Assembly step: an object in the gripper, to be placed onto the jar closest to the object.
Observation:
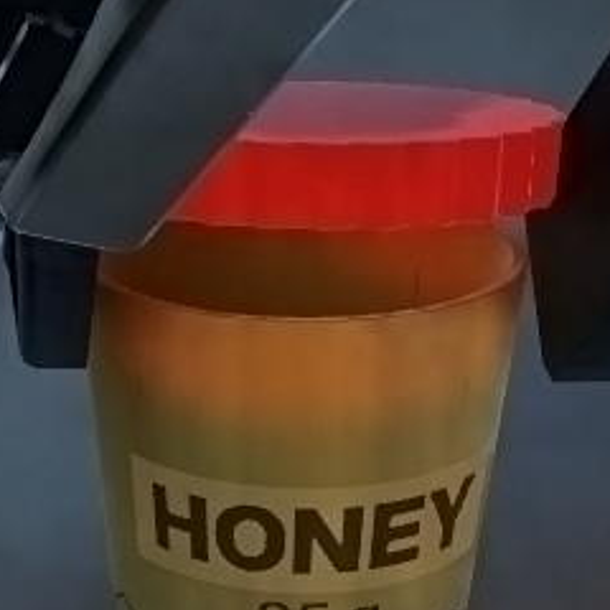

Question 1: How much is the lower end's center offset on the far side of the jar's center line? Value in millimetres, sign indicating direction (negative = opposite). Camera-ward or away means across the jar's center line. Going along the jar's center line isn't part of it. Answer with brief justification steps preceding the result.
Lower end at [302, 183], jar at [296, 245]
Gap along the axis ≈ 5.7 mm
Pushed straight on, it lands at [300, 237]
Its miss has a component of 8.4 px away from the camera
Scale that way ≈ 2.93 px/mm
Offset = 8.4 / 2.93 = 2.9 mm
Answer: 2.9
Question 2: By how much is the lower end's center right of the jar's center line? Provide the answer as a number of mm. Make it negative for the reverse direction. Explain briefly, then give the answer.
Lower end at [302, 183], jar at [296, 245]
Gap along the axis ≈ 5.7 mm
Pushed straight on, it lands at [300, 237]
Its miss has a component of 3.0 px right
Scale that way ≈ 9.91 px/mm
Offset = 3.0 / 9.91 = 0.3 mm
Answer: 0.3
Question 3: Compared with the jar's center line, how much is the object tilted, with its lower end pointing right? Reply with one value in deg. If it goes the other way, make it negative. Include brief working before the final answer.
Lower end at [302, 183]
10 mm back along its center line: [307, 85]
If it were straight, that would be at [305, 86]
The difference has a component of 2.1 px right
At about 10.18 px/mm, that's 2.1 / 10.18 = 0.2 mm
Its upper end leans asin(0.2 / 10) = 1° that way, so its lower end points left
Answer: -1
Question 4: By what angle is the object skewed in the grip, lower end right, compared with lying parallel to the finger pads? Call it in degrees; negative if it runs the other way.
2
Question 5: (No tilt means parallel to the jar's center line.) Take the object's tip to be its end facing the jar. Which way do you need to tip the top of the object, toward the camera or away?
toward
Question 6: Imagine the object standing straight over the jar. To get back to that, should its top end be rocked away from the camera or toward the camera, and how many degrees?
Toward the camera, 6 degrees.
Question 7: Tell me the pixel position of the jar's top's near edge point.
[294, 322]
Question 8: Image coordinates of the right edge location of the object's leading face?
[560, 190]
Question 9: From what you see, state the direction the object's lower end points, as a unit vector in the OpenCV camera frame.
[0.01, 0.95, 0.30]
